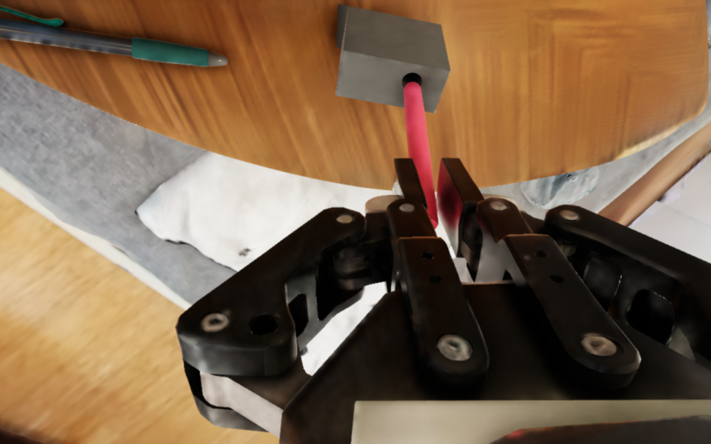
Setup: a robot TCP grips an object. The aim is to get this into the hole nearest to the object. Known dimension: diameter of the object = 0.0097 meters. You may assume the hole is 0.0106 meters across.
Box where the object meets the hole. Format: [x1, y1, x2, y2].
[370, 50, 470, 150]
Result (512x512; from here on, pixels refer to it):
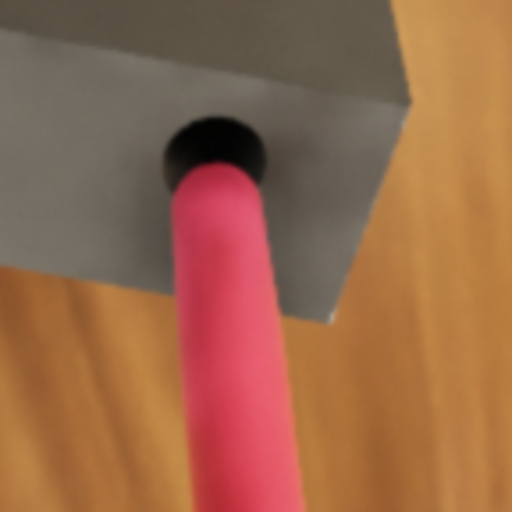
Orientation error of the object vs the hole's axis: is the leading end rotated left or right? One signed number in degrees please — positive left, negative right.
0.5
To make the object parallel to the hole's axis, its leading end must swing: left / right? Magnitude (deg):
0.5° right
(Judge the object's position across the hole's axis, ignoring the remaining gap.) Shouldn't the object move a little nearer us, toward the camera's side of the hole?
Yes
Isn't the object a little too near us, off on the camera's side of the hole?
No
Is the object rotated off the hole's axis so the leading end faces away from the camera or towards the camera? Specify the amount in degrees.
1.0° away
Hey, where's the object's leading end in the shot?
(214, 191)
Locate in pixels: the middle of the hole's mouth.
(214, 163)
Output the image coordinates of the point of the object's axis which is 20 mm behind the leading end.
(226, 301)
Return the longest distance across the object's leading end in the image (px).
80
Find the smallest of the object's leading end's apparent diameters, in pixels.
69
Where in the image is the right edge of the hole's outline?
(266, 156)
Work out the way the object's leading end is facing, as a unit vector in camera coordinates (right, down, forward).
[0.03, -0.73, 0.68]
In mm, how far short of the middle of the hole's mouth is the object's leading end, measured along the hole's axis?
1.3 mm
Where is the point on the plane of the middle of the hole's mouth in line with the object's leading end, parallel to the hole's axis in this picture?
(213, 185)
